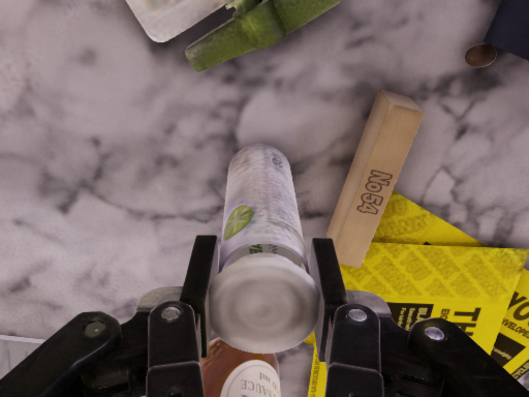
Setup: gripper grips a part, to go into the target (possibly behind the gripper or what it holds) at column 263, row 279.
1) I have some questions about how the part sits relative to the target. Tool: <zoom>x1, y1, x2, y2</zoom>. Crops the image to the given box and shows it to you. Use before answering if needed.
<zoom>180, 210, 350, 380</zoom>
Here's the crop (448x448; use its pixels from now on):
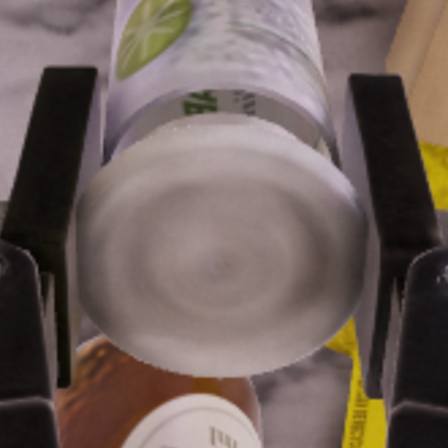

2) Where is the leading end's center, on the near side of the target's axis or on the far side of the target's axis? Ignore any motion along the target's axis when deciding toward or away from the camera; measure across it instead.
far side

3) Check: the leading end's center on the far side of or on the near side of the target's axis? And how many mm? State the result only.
1.5 mm to the far side

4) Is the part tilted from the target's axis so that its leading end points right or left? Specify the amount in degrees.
1° right

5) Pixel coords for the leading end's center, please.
[219, 207]

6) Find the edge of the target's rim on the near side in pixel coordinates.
[217, 88]

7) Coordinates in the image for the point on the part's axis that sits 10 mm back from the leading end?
[219, 261]

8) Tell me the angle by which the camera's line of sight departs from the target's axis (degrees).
38

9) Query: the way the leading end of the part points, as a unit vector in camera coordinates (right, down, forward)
[0.00, -0.45, 0.89]

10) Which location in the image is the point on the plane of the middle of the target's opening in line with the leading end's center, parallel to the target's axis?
[219, 193]
